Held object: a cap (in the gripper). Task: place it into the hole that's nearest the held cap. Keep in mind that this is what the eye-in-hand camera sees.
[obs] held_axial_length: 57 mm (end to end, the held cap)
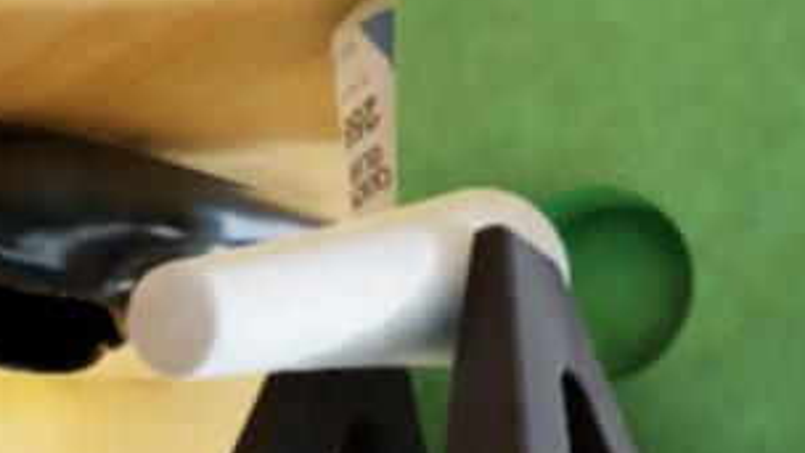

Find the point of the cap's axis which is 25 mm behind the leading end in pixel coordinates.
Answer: [383, 291]
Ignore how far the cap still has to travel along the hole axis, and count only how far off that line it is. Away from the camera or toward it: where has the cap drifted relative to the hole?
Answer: Away from it
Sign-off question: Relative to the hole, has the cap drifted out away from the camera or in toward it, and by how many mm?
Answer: Out away from the camera, 7 mm
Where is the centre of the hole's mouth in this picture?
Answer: [586, 284]
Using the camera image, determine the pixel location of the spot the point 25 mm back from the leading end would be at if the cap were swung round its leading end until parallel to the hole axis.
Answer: [379, 242]
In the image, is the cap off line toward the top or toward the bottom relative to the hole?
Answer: Toward the bottom
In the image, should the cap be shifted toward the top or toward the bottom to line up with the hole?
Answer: Toward the top
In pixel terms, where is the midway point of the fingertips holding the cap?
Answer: [431, 271]
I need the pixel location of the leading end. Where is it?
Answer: [481, 277]
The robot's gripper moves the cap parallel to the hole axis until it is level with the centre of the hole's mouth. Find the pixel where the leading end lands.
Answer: [532, 294]
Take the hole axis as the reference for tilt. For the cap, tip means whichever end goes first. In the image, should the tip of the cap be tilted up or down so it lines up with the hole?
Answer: down
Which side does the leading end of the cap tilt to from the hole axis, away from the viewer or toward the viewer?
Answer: Away
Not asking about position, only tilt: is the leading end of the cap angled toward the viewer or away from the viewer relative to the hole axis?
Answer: Away
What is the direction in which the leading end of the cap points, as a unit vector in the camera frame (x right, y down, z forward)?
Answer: [0.39, -0.02, 0.92]
